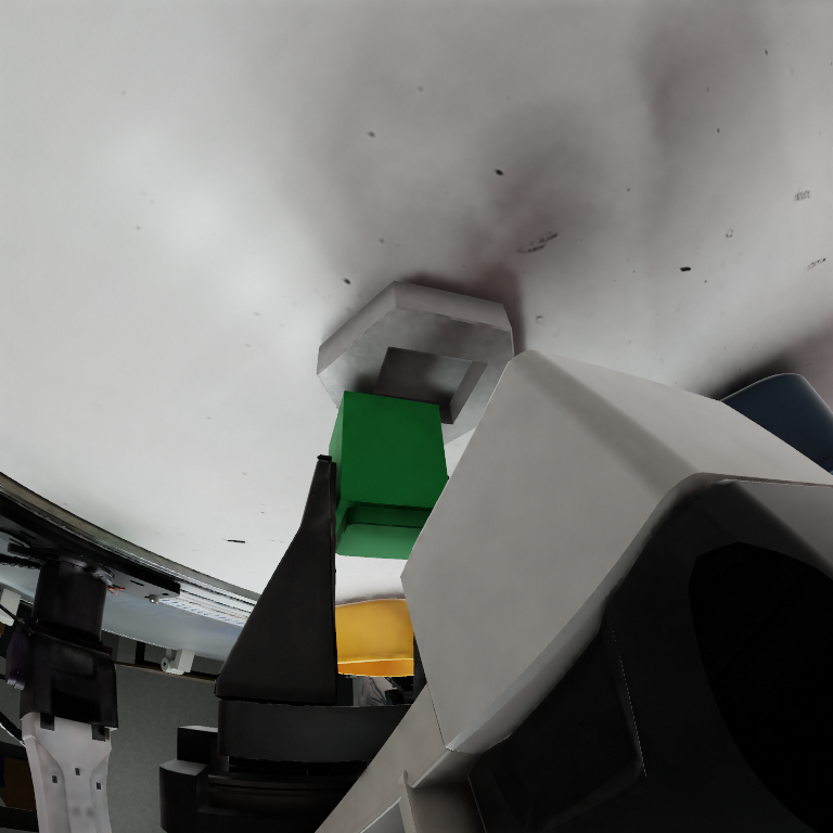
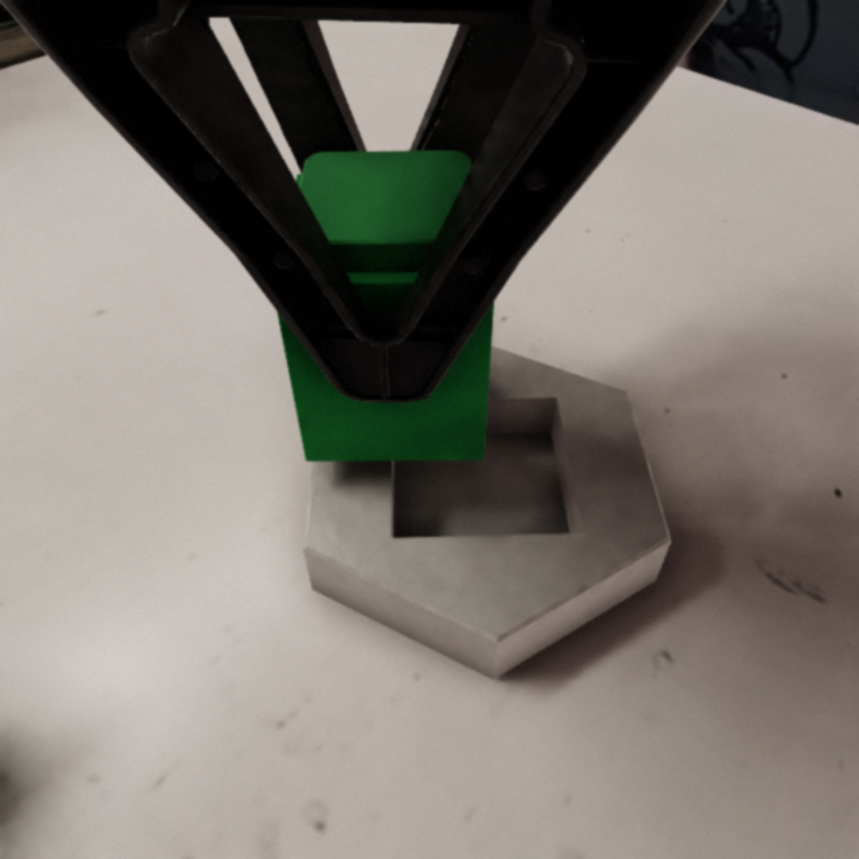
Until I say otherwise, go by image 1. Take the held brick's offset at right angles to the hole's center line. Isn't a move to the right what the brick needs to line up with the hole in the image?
Yes
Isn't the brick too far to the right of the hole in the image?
No
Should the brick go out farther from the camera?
No
